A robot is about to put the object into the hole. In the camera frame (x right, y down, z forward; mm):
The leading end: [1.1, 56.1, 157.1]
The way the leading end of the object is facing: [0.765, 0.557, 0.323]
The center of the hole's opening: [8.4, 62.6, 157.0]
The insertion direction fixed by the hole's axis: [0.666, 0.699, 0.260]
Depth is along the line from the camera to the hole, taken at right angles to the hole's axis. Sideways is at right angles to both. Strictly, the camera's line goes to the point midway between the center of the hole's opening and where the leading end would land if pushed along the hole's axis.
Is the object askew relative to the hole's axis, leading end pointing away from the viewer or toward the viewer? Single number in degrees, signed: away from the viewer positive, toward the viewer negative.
1.4
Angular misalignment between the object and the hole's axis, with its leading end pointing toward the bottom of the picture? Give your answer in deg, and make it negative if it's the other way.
-10.4
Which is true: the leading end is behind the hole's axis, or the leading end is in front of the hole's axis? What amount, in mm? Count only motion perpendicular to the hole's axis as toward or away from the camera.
behind, 2.8 mm
